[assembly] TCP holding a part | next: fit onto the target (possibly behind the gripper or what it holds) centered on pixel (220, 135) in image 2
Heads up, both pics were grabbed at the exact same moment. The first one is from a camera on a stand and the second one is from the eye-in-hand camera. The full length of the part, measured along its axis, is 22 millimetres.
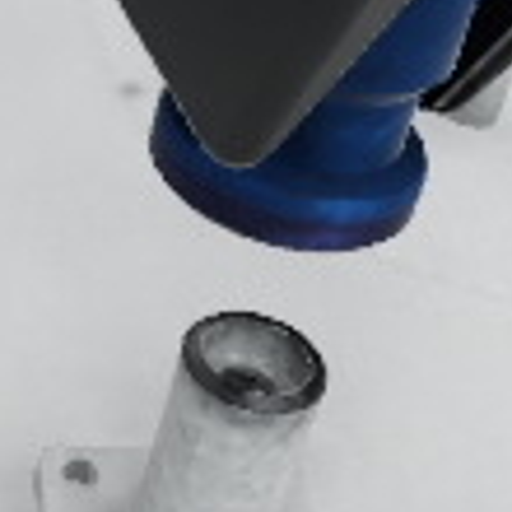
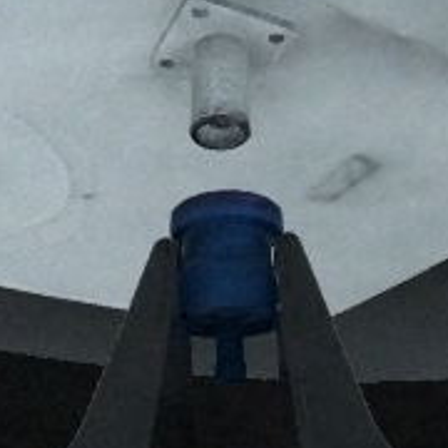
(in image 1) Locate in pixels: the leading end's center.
[281, 174]
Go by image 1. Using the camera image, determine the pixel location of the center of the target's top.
[257, 355]
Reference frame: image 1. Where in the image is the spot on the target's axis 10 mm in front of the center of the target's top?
[305, 207]
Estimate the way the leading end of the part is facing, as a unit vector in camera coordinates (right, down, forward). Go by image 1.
[-0.25, 0.85, 0.46]
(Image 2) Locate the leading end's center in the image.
[226, 214]
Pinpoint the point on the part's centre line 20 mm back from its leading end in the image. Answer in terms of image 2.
[230, 367]
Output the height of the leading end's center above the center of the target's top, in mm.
11.1 mm
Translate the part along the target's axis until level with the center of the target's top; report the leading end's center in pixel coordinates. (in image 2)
[225, 142]
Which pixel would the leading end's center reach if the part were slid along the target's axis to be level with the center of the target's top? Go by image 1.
[228, 339]
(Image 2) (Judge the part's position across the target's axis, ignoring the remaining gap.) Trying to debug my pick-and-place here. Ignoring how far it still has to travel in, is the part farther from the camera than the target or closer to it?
Farther
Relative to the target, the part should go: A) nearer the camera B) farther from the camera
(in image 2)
A
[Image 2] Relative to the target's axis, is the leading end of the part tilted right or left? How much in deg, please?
left, 1°
